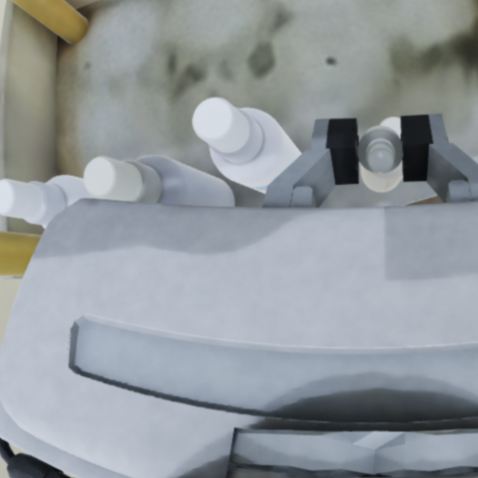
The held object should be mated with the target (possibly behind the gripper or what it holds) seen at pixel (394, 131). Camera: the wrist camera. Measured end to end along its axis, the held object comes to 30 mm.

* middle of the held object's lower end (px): (380, 146)
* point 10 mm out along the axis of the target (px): (395, 124)
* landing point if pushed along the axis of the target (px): (379, 149)
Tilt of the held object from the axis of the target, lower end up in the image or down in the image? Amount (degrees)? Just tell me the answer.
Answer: up, 19.2°
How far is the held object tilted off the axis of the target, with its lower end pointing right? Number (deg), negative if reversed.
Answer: 2.4
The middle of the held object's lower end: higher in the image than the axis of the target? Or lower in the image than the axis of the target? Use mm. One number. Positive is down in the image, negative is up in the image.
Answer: 6.8
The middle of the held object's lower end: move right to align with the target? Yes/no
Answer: yes
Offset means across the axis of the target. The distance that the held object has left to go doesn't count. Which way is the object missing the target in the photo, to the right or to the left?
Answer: It's missing it to the left.
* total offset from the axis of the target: 8.9 mm
